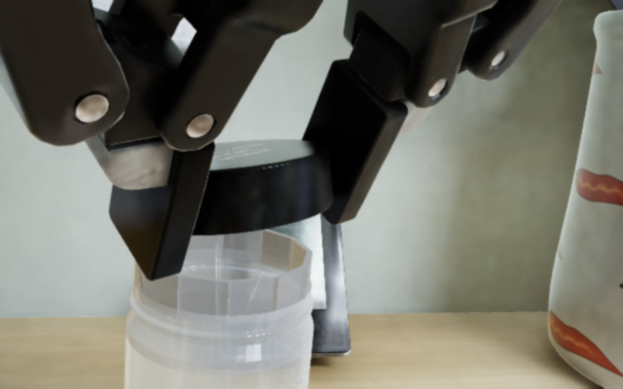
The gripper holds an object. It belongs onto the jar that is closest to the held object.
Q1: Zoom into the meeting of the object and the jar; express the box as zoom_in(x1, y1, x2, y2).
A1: zoom_in(100, 0, 440, 340)
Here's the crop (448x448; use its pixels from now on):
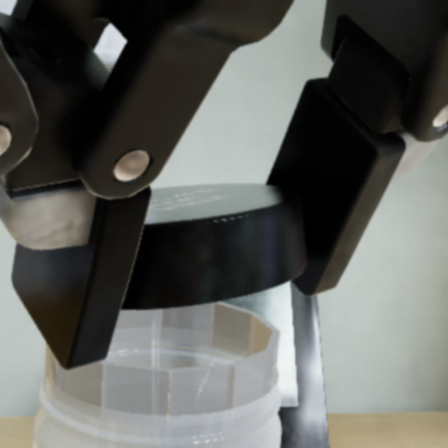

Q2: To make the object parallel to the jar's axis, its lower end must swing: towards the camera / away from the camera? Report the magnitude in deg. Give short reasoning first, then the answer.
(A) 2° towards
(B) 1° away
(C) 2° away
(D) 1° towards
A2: Lower end at (178, 274)
10 mm back along its center line: (172, 220)
If it were straight, that would be at (182, 221)
The difference has a component of 0.5 px away from the camera
At about 1.15 px/mm, that's 0.5 / 1.15 = 0.4 mm
Its back end leans asin(0.4 / 10) = 2° that way, so its lower end points towards the camera
Answer: C

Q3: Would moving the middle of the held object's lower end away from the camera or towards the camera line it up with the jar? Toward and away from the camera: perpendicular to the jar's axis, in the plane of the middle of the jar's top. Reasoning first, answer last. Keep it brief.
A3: Lower end at (178, 274), jar at (165, 327)
Gap along the axis ≈ 8.8 mm
Pushed straight on, it lands at (175, 319)
Its miss has a component of 8.7 px away from the camera
Scale that way ≈ 1.78 px/mm
Offset = 8.7 / 1.78 = 4.9 mm
Answer: Towards
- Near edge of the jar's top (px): (162, 371)
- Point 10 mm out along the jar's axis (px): (169, 274)
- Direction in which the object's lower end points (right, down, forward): [0.08, 0.97, 0.21]
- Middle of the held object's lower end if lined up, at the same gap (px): (168, 281)
